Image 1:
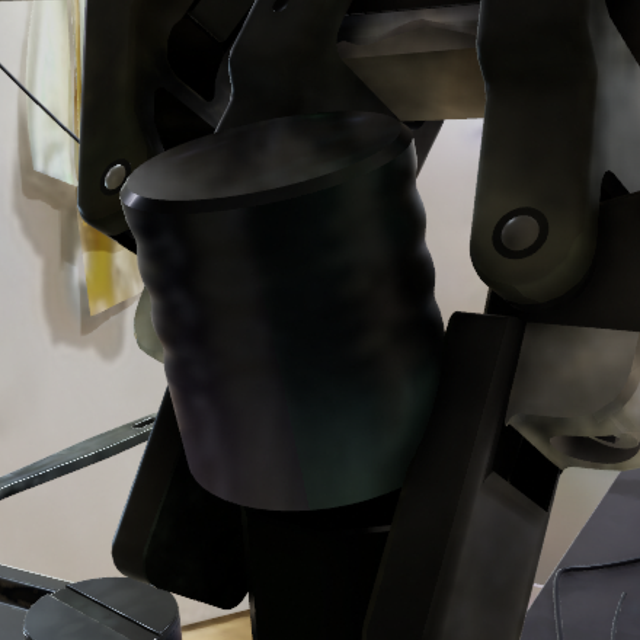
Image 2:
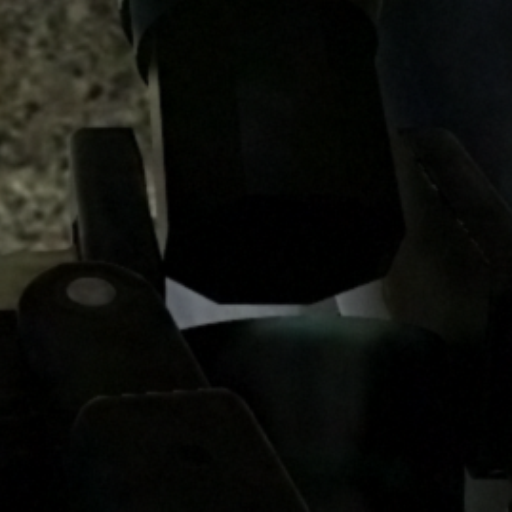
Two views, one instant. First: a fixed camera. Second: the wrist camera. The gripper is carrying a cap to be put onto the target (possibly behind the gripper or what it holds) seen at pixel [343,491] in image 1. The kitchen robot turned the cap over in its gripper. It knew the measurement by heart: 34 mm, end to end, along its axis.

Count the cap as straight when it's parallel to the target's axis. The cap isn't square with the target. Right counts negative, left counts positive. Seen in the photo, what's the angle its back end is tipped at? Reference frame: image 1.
6°
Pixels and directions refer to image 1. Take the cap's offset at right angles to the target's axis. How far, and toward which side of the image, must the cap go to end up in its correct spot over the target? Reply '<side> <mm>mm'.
right 2.3mm
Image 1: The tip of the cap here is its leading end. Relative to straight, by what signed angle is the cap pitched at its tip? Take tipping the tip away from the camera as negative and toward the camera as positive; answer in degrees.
-9°
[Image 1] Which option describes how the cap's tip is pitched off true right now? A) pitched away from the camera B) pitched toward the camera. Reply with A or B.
A
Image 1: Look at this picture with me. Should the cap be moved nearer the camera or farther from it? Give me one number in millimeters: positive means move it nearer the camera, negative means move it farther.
-4.0 mm
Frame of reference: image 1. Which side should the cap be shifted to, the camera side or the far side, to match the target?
The far side, 4.0 mm.
